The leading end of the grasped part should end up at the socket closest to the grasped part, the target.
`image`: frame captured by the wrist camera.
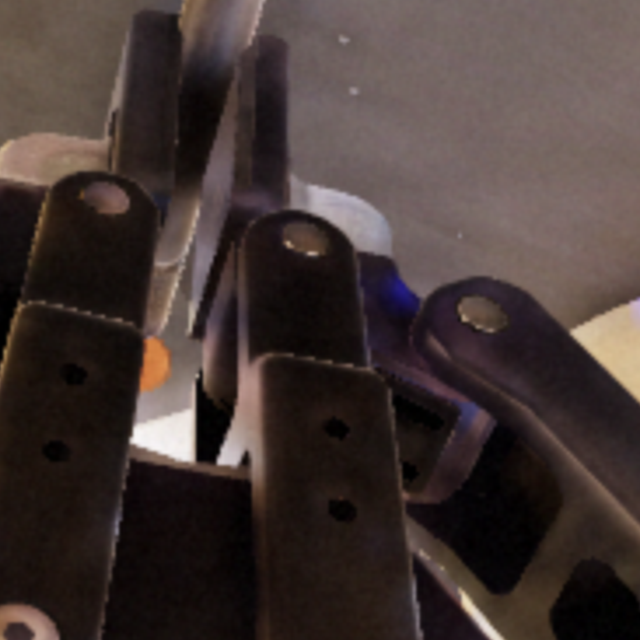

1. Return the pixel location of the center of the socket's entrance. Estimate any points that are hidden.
(122, 357)
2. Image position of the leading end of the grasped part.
(132, 320)
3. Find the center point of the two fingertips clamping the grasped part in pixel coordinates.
(196, 85)
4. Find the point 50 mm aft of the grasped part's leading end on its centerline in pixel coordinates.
(214, 33)
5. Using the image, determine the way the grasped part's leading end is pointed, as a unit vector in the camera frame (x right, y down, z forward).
[-0.20, 0.74, 0.64]
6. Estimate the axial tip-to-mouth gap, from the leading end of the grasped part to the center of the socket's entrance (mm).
2.7 mm
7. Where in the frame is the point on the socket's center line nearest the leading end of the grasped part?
(124, 344)
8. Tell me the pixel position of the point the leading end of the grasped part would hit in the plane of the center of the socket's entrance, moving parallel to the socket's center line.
(130, 333)
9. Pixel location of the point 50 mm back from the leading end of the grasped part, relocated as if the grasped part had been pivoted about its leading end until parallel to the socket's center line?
(175, 38)
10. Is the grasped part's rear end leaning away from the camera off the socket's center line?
Yes
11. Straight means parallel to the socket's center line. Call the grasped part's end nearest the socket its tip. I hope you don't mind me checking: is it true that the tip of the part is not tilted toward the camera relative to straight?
No
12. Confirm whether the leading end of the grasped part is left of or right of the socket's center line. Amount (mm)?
Right, 0.6 mm
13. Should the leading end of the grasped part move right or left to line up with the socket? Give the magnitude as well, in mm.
Left, 0.6 mm
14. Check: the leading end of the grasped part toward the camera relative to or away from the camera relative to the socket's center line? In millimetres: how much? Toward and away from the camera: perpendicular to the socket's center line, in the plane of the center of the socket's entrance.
Away, 4.8 mm
